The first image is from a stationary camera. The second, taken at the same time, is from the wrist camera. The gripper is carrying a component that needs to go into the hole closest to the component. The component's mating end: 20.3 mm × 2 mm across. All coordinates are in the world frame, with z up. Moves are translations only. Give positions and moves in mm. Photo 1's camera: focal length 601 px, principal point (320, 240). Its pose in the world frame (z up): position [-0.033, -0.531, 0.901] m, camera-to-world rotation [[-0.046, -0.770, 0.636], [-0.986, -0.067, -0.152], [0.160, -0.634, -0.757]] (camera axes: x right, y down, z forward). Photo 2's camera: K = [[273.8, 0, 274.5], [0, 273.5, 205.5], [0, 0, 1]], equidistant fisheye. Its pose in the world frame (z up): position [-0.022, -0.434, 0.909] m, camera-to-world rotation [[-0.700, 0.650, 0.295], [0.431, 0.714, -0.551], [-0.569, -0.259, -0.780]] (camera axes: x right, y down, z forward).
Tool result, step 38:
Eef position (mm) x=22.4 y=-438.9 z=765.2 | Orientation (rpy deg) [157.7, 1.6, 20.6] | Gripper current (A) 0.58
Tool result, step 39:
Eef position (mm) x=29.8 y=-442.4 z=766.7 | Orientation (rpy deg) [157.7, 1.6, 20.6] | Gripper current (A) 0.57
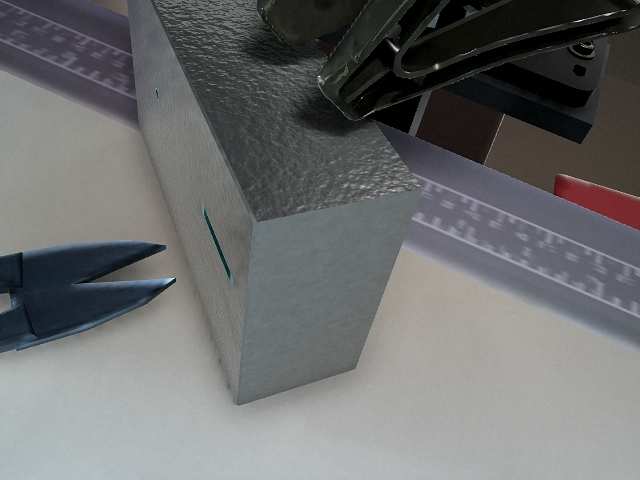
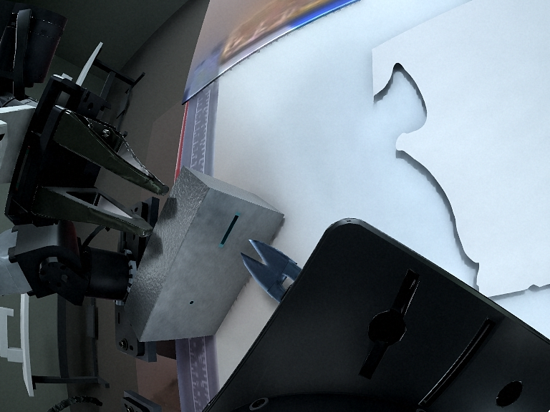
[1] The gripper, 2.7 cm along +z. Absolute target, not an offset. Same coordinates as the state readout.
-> x=29.8 y=-442.4 z=793.7
